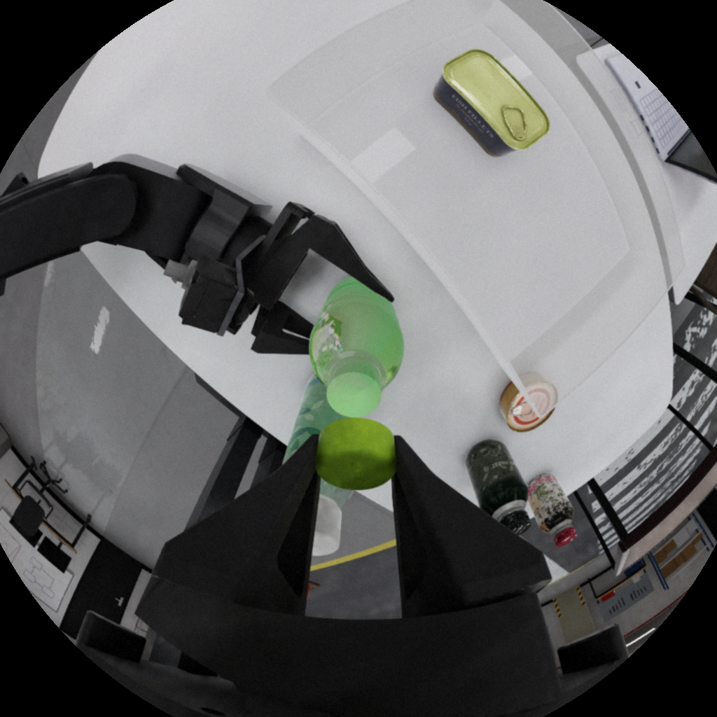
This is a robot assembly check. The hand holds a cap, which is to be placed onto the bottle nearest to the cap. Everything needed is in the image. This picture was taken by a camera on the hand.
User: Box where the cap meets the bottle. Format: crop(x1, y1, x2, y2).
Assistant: crop(280, 340, 440, 500)
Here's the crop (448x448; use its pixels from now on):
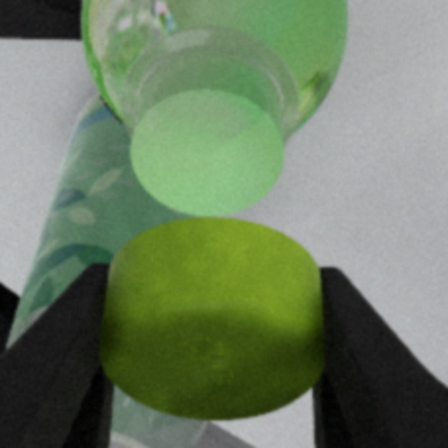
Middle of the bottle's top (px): (207, 156)
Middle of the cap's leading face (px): (214, 289)
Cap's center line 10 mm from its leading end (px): (212, 348)
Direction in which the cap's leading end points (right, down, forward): [0.03, -0.56, 0.83]
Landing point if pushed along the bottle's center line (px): (217, 178)
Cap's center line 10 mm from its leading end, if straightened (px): (213, 341)
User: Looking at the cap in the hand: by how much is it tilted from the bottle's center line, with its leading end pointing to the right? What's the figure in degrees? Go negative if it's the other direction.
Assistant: 1
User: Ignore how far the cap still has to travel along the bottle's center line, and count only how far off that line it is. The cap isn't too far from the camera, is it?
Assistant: Yes, it is.
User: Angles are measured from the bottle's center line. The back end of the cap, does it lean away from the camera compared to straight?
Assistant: Yes
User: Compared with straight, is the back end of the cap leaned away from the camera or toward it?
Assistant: Away from the camera
